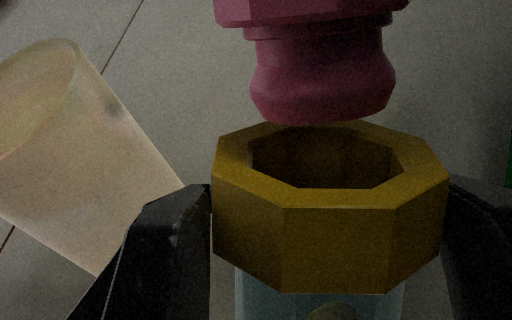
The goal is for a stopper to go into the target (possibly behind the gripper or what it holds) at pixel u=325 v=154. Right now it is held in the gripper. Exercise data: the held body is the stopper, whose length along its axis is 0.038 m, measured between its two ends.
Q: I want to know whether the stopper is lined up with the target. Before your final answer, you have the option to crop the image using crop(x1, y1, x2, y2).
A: crop(212, 10, 512, 310)
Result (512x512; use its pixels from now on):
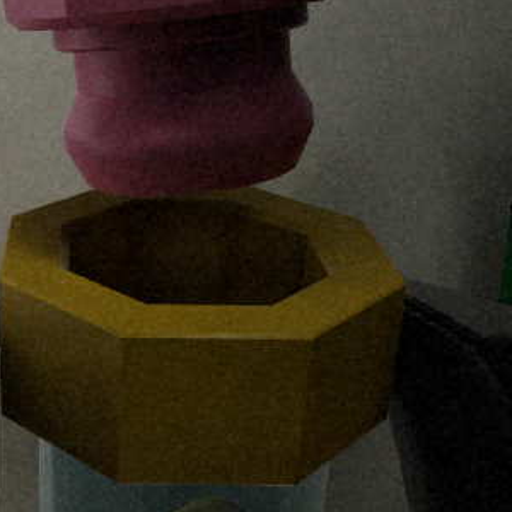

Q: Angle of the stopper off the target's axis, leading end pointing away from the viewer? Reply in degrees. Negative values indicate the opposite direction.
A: -8

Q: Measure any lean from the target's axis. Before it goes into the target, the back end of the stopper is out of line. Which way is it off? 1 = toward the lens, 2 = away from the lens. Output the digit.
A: 2

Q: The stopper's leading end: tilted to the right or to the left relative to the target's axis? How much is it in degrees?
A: right, 8°

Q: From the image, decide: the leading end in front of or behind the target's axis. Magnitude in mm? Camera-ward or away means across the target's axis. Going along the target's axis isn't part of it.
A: in front, 0.2 mm
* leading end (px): (190, 173)
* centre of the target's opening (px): (194, 246)
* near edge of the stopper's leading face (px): (186, 197)
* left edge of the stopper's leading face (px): (80, 182)
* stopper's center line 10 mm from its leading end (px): (181, 60)
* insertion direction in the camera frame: [-0.01, 0.92, 0.40]
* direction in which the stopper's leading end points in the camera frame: [0.11, 0.96, 0.25]
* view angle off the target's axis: 67°
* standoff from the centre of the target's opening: 7.1 mm
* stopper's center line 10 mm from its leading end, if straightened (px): (196, 62)
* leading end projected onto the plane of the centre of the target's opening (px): (186, 246)
